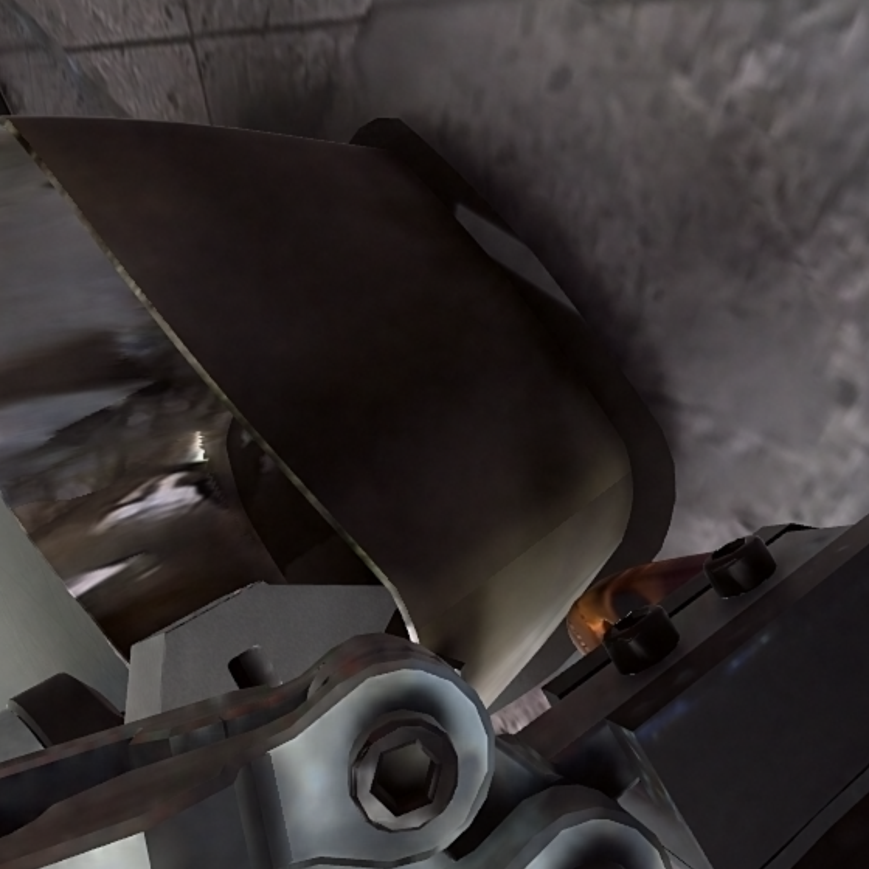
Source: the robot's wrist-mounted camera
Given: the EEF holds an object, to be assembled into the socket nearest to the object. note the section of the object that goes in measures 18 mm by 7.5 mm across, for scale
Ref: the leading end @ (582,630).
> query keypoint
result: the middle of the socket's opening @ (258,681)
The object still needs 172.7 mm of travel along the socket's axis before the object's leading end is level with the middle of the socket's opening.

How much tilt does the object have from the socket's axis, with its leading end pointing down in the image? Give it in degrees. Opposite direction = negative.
0
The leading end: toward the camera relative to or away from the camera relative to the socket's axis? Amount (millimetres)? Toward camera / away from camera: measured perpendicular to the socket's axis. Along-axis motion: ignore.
away, 3.1 mm
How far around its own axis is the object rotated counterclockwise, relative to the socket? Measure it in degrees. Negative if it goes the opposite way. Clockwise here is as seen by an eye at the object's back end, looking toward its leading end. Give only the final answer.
1
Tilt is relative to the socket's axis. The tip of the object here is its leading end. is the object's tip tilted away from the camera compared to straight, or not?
yes
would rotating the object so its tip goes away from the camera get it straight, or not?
no
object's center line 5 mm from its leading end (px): (597,628)
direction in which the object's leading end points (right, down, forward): [-0.54, 0.30, 0.78]
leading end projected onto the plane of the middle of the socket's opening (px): (268,680)
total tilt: 7°
